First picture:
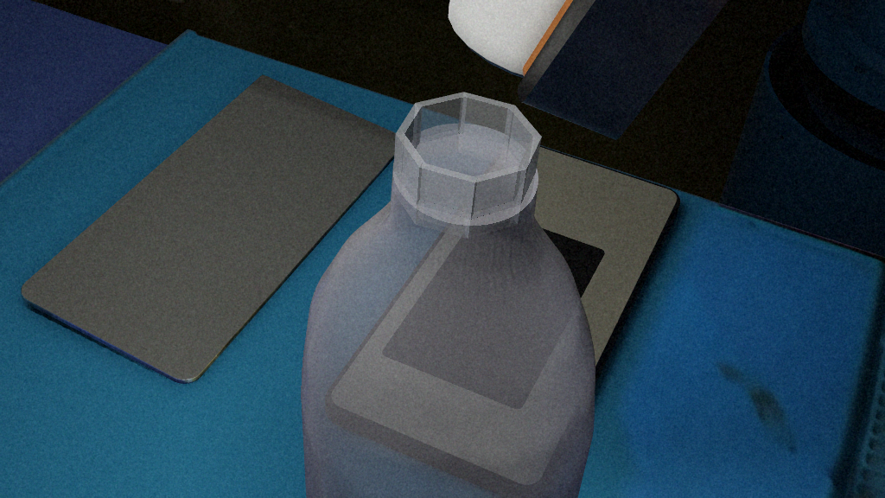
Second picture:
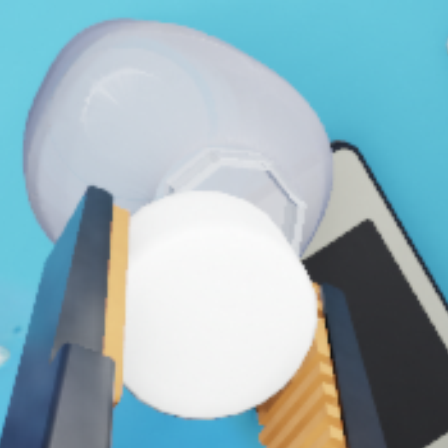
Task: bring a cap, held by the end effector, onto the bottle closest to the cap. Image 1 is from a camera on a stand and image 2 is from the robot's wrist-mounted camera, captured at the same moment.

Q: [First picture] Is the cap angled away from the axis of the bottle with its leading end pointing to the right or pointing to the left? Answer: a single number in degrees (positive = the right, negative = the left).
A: -8
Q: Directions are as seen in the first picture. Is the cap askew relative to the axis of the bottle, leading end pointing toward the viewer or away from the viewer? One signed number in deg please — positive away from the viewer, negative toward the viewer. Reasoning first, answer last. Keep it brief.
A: If it were straight, the cap would be seen about 58° from end-on
It's seen about 64° from end-on
Its rear end leans 64 - 58 = 6° away from the viewer, so its leading end points toward the viewer
So: -6
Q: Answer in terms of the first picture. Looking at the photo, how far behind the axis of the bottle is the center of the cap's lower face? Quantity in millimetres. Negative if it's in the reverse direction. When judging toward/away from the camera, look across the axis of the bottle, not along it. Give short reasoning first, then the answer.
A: The first picture: leading end at (545, 37), bottle at (469, 134)
The second picture: leading end at (194, 282), bottle at (237, 225)
Let g be the gap along the axis, d the offset away from the first picture's camera, and s the offset to the right in the first picture
s ≈ 10.1 mm
In the first picture it looks 15.2 mm out along the axis: 0.8 g + 0.61 d - 0.02 s = 15.2
In the second picture it looks 1.1 mm out along the axis: 0.29 g + 0.95 d + 0.08 s = 1.1
Solving: g = 24.8 mm, d = -7.3 mm
So: -7.3
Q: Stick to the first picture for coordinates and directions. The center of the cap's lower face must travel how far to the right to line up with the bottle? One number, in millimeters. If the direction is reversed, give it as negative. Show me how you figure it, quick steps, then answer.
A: Leading end at (545, 37), bottle at (469, 134)
Gap along the axis ≈ 24.8 mm
Pushed straight on, it lands at (526, 168)
Its miss has a component of 61.1 px to the right
Scale that way ≈ 6.02 px/mm
Offset = 61.1 / 6.02 = 10.1 mm
So: -10.1
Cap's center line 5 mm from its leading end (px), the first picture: (554, 7)
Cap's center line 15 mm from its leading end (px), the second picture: (211, 326)
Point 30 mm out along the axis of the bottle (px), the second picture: (281, 265)
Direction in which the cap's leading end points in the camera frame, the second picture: [-0.11, -0.41, 0.90]
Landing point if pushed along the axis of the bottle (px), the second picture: (169, 247)
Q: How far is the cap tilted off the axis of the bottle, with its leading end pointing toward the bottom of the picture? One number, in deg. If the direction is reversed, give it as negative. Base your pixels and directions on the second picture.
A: -10
